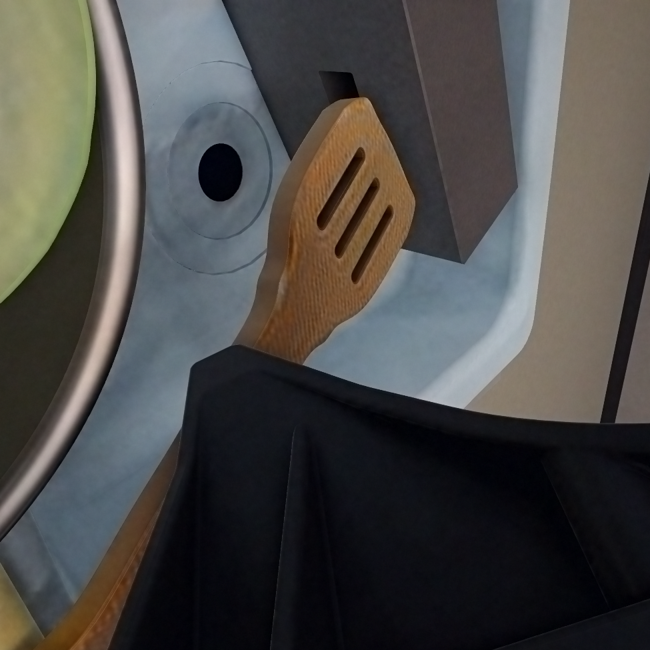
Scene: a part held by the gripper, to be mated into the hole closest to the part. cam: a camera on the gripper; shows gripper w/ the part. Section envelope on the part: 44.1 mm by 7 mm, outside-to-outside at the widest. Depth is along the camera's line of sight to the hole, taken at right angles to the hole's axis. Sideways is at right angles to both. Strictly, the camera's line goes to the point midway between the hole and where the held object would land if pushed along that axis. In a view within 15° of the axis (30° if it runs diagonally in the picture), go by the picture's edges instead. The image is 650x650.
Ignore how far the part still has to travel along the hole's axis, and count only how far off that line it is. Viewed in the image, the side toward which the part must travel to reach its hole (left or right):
Left

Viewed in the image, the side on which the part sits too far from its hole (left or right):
Right

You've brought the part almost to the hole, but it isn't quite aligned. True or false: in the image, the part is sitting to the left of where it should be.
False

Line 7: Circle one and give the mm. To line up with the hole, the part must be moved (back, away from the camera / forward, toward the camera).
Back, away from the camera, 22.8 mm

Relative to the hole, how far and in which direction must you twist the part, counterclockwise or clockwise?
Twist it 5° clockwise.

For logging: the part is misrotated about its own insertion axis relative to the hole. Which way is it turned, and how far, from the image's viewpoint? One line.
counterclockwise 5 degrees

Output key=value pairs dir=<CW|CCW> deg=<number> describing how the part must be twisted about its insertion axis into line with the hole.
dir=CW deg=5

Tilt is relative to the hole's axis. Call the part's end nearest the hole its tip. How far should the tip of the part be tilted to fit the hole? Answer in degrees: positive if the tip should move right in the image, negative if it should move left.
+9°

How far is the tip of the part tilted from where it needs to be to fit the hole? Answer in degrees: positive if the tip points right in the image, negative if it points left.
-9°
